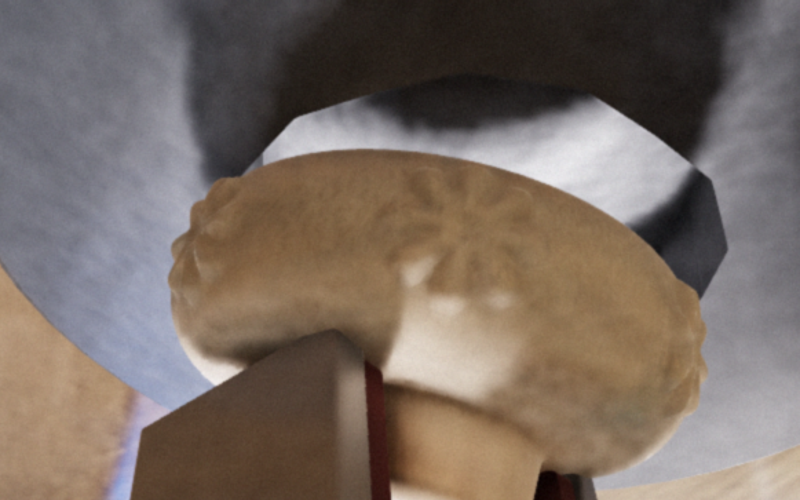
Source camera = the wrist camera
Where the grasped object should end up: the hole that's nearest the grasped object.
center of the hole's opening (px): [469, 264]
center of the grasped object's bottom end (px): [443, 260]
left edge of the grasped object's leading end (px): [231, 220]
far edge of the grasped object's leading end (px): [446, 338]
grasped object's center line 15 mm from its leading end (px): [413, 395]
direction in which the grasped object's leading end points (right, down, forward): [0.23, -0.90, 0.38]
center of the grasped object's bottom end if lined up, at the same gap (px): [466, 323]
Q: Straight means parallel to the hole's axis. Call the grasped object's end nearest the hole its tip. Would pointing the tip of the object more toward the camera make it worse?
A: Yes
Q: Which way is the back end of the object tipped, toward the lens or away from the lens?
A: Away from the lens
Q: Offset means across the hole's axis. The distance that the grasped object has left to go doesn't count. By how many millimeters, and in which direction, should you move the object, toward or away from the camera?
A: 11 mm away from the camera
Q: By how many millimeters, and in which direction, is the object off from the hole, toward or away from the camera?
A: 11 mm toward the camera
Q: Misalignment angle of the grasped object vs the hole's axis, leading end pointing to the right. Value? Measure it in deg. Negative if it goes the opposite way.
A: 8
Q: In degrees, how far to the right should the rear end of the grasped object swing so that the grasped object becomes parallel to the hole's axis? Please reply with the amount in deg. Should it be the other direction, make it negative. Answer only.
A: 8
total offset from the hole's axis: 11 mm
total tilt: 16°
